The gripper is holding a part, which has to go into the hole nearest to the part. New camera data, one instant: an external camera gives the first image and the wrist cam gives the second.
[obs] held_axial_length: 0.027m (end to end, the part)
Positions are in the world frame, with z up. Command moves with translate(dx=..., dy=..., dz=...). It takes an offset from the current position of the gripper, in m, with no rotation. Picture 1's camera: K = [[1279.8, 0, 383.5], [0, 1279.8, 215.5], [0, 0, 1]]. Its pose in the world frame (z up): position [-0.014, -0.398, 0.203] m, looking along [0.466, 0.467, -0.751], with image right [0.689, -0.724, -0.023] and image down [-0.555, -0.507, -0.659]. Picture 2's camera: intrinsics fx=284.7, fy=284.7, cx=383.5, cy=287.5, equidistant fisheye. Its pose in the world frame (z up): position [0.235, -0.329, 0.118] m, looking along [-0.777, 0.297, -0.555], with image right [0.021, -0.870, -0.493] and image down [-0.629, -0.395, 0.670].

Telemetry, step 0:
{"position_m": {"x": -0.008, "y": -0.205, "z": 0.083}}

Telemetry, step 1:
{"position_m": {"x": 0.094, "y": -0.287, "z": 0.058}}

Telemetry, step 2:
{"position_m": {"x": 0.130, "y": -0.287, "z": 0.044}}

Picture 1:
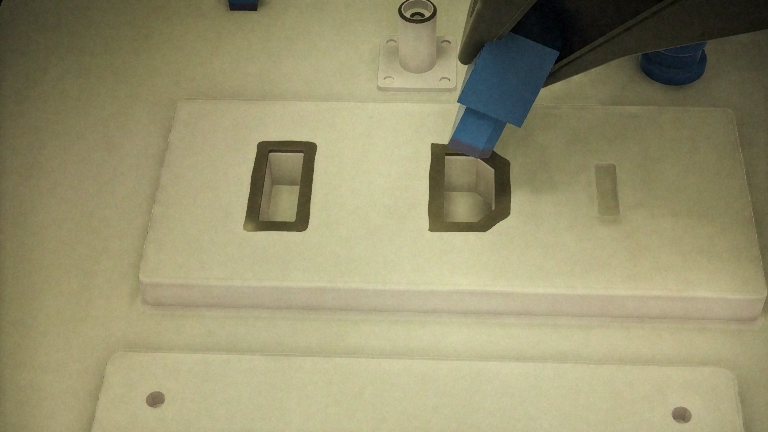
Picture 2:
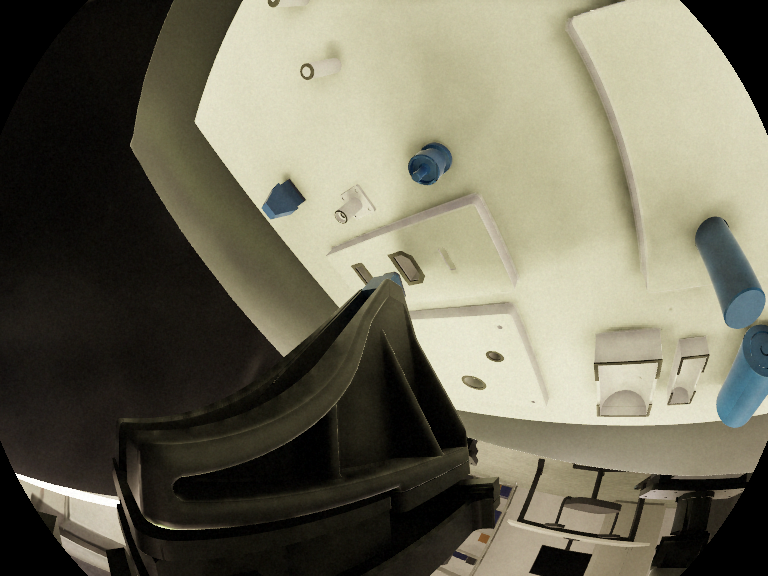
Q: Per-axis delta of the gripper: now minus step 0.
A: {"x": 0.138, "y": -0.082, "z": -0.039}
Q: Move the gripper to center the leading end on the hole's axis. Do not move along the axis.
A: translate(dx=0.000, dy=0.000, dz=0.000)
